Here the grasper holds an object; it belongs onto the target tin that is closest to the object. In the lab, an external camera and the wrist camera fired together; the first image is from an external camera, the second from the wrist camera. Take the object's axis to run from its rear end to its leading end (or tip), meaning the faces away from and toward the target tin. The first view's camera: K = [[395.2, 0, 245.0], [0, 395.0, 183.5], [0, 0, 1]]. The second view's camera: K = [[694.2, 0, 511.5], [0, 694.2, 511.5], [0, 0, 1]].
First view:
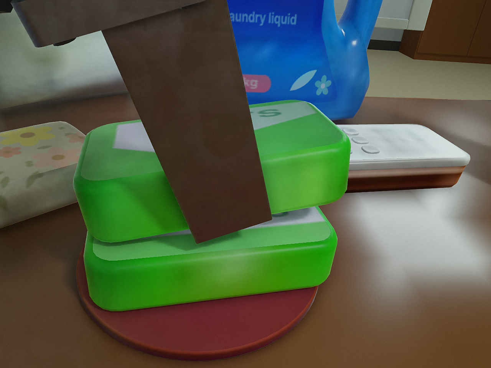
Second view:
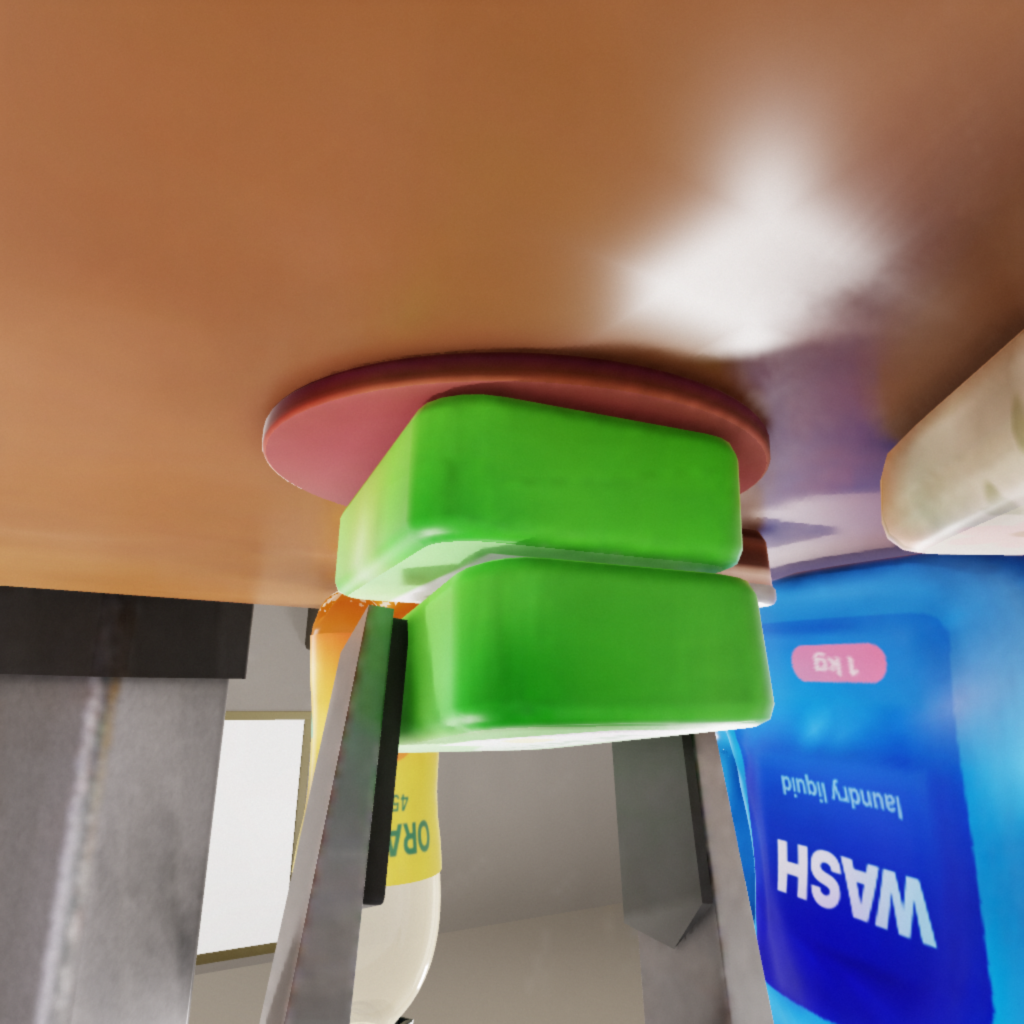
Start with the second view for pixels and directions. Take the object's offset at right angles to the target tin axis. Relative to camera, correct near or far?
Near
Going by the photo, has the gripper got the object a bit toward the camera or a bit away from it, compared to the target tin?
A bit away from the camera, 4 mm.
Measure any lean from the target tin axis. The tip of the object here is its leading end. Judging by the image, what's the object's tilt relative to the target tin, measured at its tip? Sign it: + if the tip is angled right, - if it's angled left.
-3°
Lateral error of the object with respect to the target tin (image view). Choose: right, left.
Right
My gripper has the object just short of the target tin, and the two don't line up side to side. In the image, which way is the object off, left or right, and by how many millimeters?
Right, 4 mm
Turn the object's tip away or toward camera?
toward
